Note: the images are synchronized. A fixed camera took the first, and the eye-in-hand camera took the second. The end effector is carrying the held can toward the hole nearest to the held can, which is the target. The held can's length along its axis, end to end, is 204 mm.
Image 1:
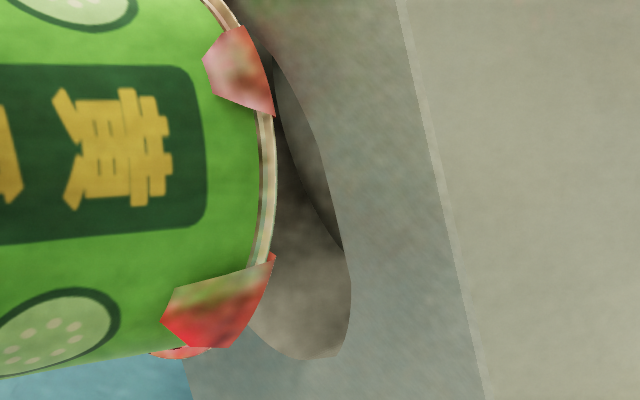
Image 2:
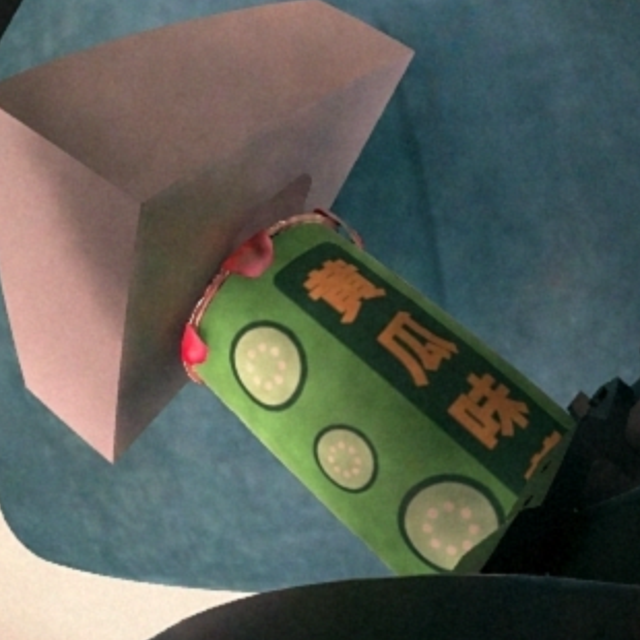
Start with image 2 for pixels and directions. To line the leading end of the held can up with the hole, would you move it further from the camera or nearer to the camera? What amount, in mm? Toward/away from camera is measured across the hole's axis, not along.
3.7 mm further
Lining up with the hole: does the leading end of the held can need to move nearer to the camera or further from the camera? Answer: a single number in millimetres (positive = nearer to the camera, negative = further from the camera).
-3.7
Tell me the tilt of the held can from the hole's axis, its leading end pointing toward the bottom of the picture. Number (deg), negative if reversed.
-4
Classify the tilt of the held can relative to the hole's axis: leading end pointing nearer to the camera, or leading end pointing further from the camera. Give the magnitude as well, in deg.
20 degrees further
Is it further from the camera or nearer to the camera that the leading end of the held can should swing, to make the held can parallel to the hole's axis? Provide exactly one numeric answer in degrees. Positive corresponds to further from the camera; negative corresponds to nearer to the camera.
-20
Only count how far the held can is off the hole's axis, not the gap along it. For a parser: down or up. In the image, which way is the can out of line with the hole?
down
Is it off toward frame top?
No
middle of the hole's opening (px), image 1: (240, 182)
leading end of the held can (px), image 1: (160, 165)
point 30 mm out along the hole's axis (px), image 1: (85, 240)
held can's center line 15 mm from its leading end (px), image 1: (84, 169)
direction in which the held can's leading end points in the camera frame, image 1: [0.75, -0.07, 0.66]
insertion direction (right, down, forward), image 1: [0.84, -0.33, 0.43]
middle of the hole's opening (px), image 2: (250, 263)
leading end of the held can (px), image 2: (268, 301)
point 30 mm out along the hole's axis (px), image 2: (322, 315)
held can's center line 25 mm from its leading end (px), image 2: (323, 349)
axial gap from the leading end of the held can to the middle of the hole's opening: 12.9 mm
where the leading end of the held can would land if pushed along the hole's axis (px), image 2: (236, 278)
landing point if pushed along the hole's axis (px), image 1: (225, 142)
